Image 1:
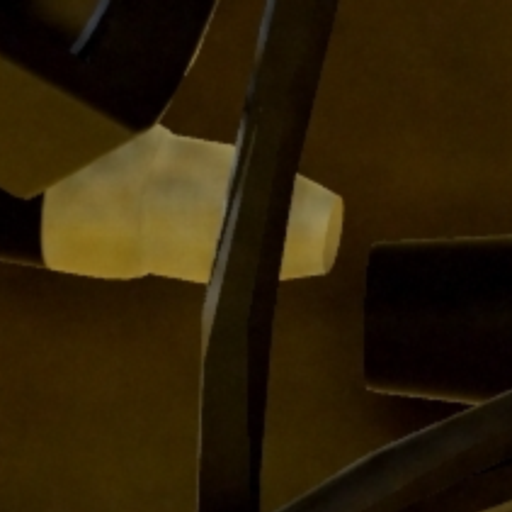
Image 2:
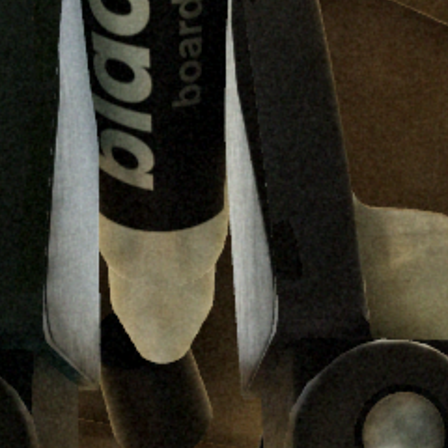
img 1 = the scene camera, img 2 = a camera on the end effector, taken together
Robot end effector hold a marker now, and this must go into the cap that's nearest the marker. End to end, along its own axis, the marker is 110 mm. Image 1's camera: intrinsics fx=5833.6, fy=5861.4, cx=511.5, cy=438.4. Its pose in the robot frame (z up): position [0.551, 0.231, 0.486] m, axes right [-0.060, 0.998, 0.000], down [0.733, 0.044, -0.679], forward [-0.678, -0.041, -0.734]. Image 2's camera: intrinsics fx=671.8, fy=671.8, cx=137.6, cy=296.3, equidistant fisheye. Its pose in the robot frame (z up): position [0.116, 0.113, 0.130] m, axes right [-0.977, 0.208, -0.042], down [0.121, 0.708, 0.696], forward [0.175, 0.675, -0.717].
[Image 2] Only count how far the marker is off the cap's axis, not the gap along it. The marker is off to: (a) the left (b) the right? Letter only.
b

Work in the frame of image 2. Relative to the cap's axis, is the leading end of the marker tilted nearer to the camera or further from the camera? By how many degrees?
Further, 3°

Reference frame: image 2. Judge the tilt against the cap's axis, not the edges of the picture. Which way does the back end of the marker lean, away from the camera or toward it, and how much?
Toward the camera, 3 degrees.

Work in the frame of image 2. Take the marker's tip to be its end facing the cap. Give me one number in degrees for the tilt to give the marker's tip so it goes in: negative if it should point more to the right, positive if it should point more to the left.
-10°

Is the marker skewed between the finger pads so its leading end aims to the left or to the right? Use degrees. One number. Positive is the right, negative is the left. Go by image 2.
-1

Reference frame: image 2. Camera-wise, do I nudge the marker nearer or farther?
farther
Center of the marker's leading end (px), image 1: (333, 234)
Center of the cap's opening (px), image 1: (372, 316)
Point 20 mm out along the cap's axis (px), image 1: (178, 308)
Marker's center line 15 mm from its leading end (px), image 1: (192, 209)
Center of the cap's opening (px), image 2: (136, 335)
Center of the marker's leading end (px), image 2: (162, 342)
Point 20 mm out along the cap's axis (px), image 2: (106, 241)
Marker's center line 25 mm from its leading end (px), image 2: (160, 210)
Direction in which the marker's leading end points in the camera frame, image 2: [0.03, 0.71, 0.70]
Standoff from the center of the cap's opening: 4 mm
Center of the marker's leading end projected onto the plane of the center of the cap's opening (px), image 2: (167, 361)
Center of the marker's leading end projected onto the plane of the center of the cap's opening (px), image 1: (374, 236)

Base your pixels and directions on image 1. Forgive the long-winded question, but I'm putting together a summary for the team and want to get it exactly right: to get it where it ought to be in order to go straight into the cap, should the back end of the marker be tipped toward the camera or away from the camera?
Toward

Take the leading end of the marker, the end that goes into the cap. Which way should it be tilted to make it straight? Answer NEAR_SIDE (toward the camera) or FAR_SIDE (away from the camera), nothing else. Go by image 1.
FAR_SIDE
